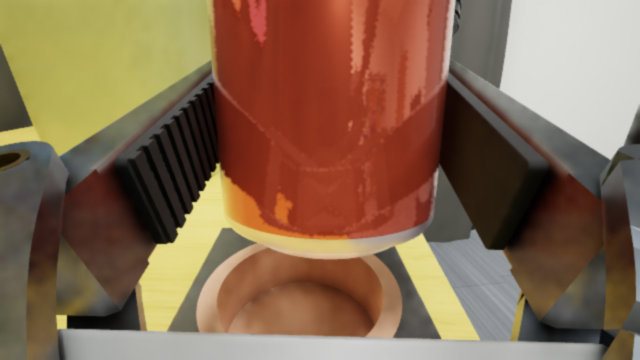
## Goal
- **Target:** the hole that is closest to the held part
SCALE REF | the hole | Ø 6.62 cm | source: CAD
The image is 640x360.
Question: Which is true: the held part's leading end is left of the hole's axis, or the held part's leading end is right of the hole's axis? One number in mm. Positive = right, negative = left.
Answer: 10

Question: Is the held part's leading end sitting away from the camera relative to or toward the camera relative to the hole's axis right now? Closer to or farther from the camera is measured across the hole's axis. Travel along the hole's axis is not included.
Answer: Toward

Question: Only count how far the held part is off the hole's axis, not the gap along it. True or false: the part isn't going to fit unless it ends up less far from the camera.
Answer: False

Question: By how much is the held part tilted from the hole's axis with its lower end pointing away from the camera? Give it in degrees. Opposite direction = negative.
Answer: -7

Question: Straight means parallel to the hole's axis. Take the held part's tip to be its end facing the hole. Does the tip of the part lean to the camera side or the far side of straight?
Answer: It leans to the camera side, by 7°.
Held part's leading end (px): (327, 224)
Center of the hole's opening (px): (301, 286)
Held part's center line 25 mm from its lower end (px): (328, 148)
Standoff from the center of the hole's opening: 35 mm
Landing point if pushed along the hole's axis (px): (325, 307)
